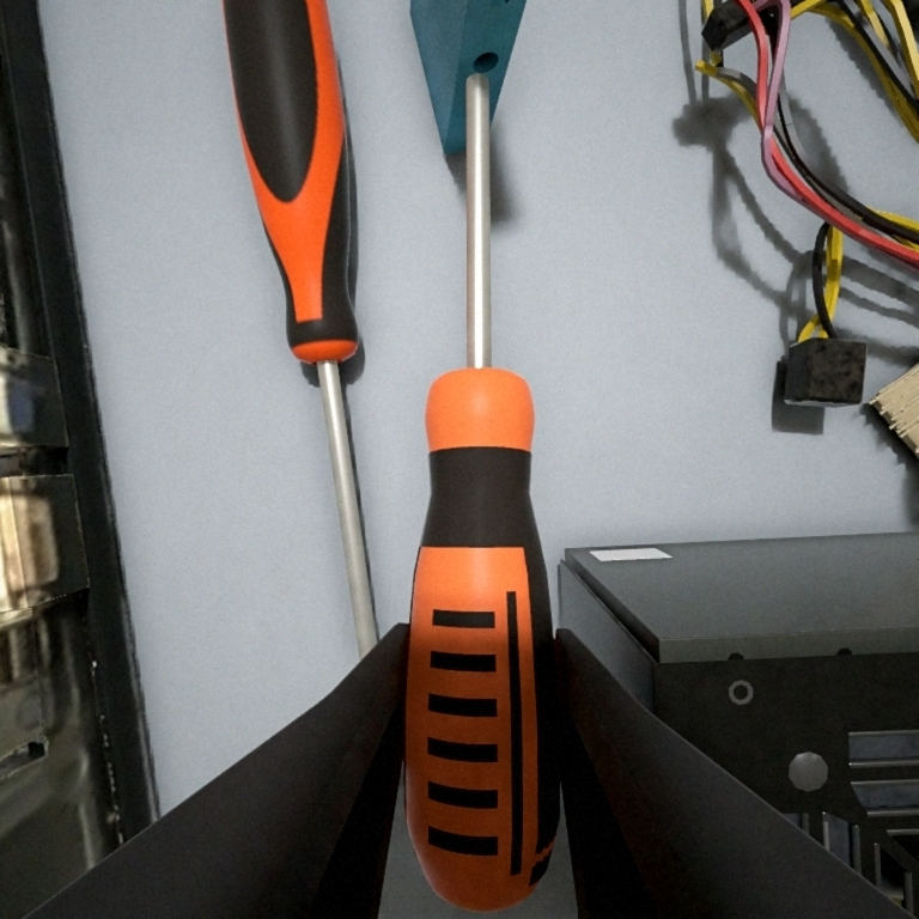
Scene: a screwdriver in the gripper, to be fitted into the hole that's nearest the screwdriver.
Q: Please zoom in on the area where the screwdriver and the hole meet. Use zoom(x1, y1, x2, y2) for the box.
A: zoom(360, 10, 560, 210)
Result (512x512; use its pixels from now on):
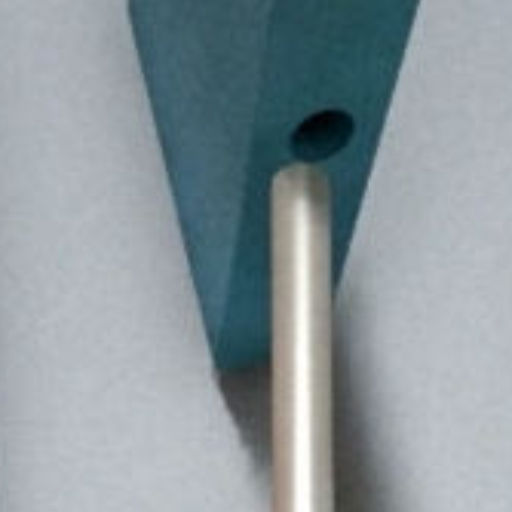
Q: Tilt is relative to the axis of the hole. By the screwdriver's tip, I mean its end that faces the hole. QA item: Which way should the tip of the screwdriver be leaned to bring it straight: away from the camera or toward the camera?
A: The tip should be leaned 11.5° toward the camera.
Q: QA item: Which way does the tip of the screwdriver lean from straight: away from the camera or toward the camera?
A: The tip leans 11.5° away from the camera.
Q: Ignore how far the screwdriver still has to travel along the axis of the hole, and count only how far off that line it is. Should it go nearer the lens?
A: No
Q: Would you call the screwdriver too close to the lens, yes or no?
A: Yes
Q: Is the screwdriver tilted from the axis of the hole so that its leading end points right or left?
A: right
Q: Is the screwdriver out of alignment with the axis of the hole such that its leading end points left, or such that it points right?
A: right
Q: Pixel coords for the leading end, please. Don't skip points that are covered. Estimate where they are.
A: (300, 186)
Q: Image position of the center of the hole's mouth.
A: (321, 136)
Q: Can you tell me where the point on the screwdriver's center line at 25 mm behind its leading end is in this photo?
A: (302, 421)
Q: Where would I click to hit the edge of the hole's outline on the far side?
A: (326, 159)
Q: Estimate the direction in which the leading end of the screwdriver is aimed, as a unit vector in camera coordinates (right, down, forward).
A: [0.00, -0.99, 0.15]
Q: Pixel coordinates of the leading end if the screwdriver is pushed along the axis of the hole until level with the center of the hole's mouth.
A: (287, 132)
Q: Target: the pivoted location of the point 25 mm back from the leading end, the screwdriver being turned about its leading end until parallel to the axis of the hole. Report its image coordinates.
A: (361, 438)
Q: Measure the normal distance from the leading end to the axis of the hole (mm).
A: 3.8 mm
